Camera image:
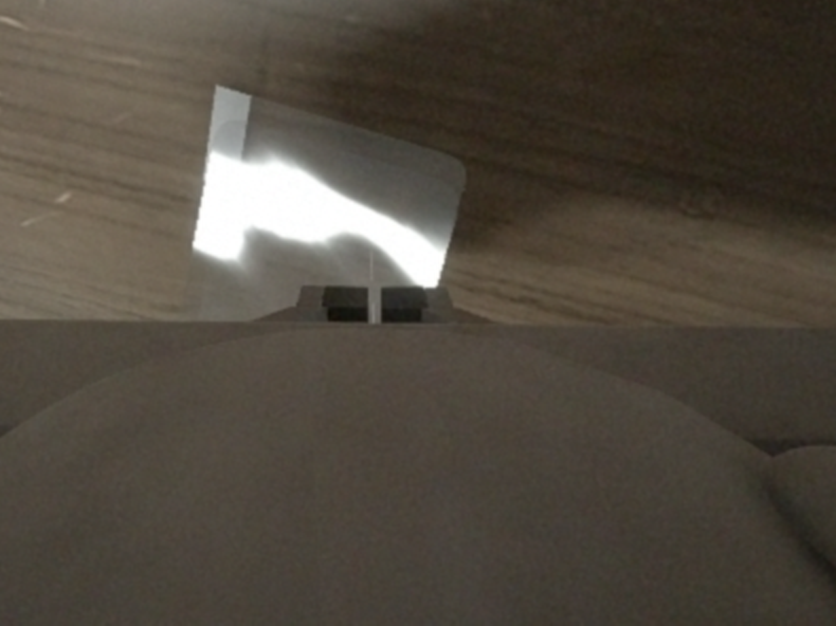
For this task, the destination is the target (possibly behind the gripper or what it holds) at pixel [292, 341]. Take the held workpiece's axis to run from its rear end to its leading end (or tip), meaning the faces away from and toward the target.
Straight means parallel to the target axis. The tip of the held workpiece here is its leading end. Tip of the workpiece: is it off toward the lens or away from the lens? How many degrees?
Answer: Away from the lens, 14°

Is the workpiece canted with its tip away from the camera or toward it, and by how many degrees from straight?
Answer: Tip away from the camera, 14°

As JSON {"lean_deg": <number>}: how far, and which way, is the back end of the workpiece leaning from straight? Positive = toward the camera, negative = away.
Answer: {"lean_deg": 14}

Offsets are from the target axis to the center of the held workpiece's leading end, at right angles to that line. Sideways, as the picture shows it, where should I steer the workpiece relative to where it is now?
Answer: Further left

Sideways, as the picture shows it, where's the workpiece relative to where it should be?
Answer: Too far right

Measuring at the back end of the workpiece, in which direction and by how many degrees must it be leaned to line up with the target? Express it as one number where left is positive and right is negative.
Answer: -4°
